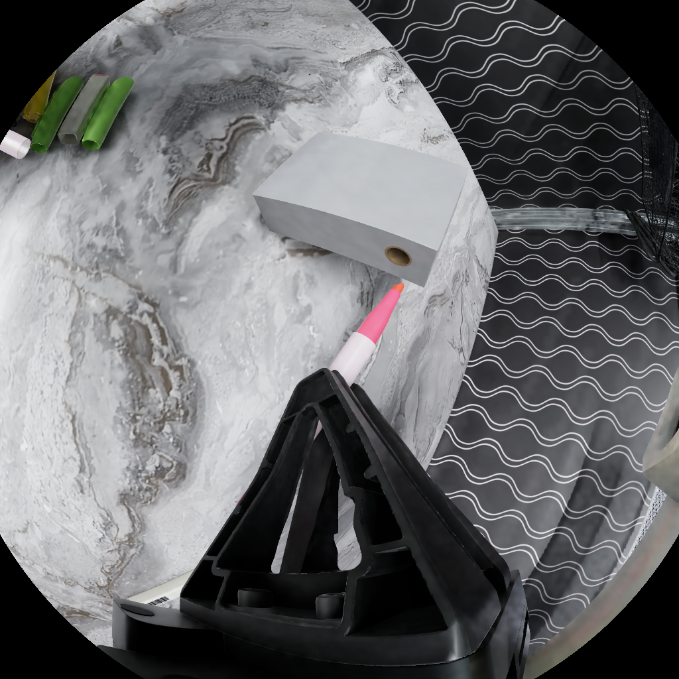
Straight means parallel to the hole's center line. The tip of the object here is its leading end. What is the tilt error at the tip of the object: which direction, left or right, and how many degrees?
Right, 6°
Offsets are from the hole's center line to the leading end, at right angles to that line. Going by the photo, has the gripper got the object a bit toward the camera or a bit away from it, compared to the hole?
A bit toward the camera, 3 mm.
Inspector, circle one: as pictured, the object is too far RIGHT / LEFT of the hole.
Right
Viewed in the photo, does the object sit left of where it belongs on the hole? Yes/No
No
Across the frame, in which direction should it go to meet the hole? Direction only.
left
